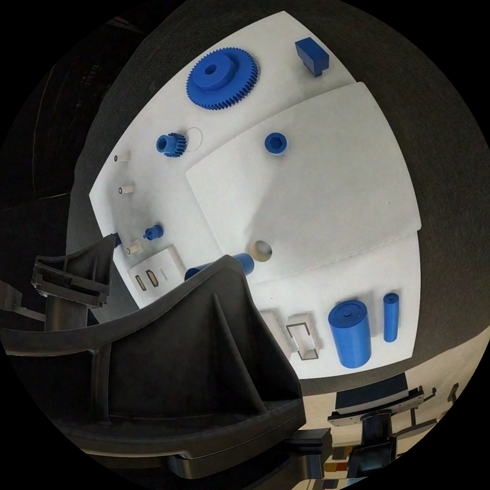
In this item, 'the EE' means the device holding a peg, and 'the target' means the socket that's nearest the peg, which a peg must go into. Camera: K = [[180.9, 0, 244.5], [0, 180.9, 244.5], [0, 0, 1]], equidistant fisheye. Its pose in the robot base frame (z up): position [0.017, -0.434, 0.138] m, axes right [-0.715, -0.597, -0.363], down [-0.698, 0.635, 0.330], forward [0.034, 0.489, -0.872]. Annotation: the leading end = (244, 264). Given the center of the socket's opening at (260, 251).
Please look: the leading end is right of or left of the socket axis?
Left

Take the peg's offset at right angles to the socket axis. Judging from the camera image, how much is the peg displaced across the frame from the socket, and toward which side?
8.1 mm toward the left

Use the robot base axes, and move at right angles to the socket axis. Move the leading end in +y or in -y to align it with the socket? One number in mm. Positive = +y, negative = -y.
-9.8

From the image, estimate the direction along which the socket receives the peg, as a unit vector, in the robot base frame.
[0.00, 0.00, -1.00]

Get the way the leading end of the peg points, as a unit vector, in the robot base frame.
[-0.23, 0.08, -0.97]

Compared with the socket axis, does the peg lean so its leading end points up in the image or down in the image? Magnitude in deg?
Down, 12 degrees

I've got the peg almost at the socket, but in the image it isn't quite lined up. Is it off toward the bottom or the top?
bottom

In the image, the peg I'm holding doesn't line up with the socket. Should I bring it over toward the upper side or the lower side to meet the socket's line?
upper

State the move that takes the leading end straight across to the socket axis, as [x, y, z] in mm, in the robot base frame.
[-2.4, -9.8, 0.0]
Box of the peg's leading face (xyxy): [234, 252, 254, 275]
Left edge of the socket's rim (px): (249, 249)
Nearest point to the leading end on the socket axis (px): (255, 258)
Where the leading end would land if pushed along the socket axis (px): (250, 257)
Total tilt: 14 degrees
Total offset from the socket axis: 10.1 mm
